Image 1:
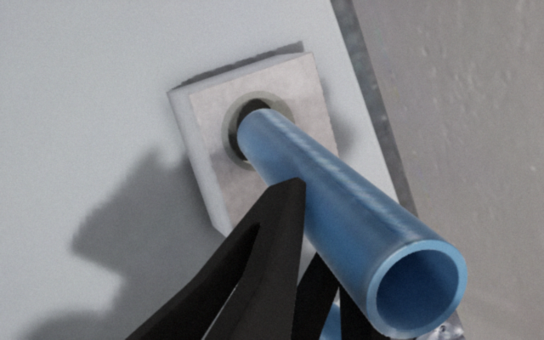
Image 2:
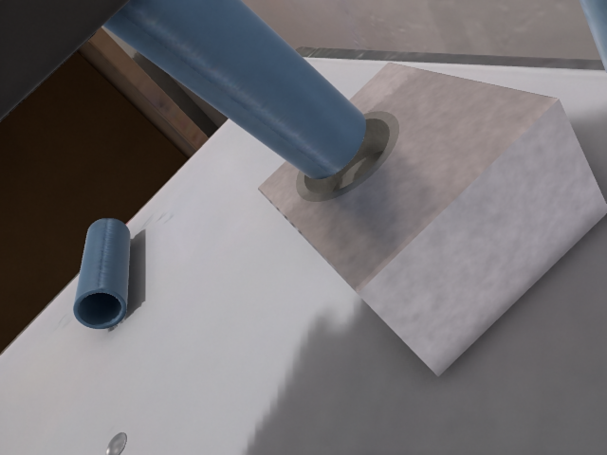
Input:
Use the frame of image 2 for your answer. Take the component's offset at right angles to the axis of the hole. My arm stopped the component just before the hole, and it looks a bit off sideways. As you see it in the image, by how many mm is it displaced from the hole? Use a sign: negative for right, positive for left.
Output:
+0.6 mm
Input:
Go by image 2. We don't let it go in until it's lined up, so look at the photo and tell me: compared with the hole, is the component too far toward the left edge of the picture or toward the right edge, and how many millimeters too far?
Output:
Toward the left edge, 0.6 mm
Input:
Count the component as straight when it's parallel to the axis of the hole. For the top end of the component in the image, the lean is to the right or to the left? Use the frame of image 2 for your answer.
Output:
left
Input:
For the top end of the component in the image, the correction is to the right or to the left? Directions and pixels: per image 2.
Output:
right
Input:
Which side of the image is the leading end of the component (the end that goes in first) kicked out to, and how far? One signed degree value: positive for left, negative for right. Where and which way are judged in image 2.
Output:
-10°
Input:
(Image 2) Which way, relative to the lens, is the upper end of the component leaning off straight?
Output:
Toward the lens
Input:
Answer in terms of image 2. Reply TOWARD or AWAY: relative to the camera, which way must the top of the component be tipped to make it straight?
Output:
AWAY
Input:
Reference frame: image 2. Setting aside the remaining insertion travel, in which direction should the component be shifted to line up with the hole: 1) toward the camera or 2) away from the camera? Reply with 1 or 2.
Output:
2
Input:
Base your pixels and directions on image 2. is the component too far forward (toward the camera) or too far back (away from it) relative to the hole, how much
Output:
too far forward, 0.8 mm
